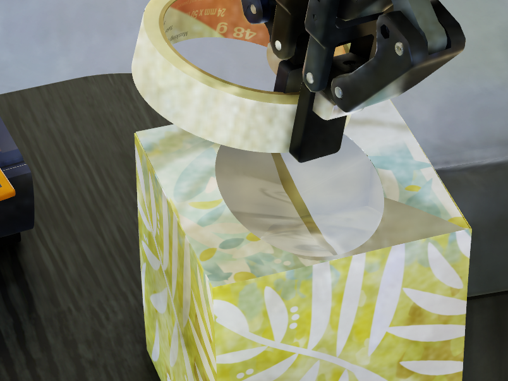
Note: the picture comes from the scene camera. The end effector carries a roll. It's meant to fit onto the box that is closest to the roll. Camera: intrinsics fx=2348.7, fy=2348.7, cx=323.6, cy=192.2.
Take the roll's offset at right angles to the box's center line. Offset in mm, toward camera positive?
-13.2 mm

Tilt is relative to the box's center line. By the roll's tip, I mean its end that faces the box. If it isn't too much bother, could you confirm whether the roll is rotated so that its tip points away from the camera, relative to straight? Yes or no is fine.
No

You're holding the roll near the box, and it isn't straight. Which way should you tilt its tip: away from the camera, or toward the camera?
away

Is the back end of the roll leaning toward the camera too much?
No

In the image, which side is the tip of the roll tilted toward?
Left

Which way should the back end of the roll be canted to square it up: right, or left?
It should be canted left.

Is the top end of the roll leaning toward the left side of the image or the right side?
Right side

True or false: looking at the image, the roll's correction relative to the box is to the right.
True
